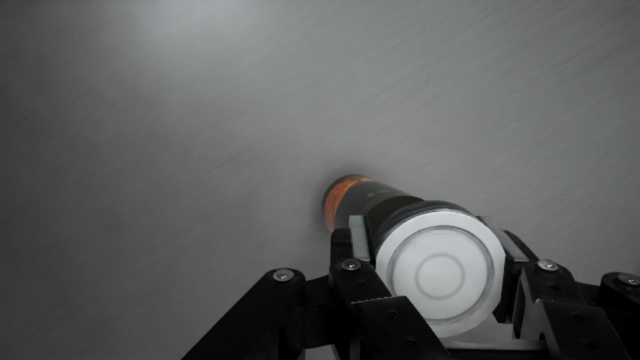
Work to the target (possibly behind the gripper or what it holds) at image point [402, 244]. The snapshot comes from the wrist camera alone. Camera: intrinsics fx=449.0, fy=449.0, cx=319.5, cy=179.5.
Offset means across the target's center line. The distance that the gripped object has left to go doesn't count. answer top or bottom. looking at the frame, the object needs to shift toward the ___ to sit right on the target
bottom
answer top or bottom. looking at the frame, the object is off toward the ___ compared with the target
top
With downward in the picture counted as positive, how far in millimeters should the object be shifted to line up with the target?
+4.7 mm
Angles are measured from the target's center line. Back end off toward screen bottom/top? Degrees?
Toward screen bottom, 6°
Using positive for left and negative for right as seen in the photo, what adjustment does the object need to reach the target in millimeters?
-3.7 mm
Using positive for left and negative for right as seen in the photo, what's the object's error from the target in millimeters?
+3.7 mm
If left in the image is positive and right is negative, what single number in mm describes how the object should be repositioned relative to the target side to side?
-3.7 mm
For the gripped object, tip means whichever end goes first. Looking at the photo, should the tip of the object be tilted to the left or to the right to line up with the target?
To the left.
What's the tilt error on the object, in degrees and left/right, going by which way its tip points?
9° right
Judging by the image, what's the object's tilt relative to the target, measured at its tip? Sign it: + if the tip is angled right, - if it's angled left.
9°
